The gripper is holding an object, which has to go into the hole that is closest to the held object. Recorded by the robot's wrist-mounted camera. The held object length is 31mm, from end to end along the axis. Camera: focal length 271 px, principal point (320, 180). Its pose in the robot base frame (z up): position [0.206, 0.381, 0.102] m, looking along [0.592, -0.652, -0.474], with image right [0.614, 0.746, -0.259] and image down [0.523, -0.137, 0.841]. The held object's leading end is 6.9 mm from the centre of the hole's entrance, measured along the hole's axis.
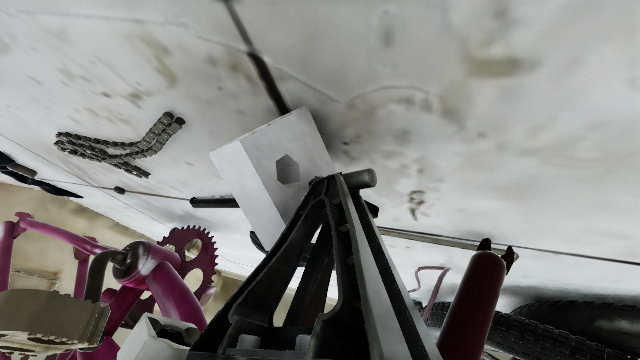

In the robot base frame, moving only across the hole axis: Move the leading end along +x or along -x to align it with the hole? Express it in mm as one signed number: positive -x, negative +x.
13

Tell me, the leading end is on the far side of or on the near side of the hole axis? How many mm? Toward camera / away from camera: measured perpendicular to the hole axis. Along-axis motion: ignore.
Far side, 8 mm

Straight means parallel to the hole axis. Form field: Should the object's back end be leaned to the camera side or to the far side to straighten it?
The back end should be leaned 5.9° to the camera side.

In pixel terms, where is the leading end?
(313, 188)

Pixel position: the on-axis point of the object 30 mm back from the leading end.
(370, 177)

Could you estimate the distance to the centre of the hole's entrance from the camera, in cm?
13.1 cm

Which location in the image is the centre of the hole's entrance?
(288, 171)

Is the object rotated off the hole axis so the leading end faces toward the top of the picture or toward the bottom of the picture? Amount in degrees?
Down, 1.1°

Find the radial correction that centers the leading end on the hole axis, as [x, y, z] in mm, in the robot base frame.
[-12.5, 0.0, -3.0]

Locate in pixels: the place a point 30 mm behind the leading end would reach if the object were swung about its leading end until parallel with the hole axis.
(367, 180)

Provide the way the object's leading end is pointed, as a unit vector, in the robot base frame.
[-0.07, -0.99, 0.08]

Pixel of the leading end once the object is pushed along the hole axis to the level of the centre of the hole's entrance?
(303, 190)

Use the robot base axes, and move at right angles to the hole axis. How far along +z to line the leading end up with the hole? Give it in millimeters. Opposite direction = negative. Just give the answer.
-3

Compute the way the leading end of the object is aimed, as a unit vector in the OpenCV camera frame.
[-0.80, 0.17, 0.57]
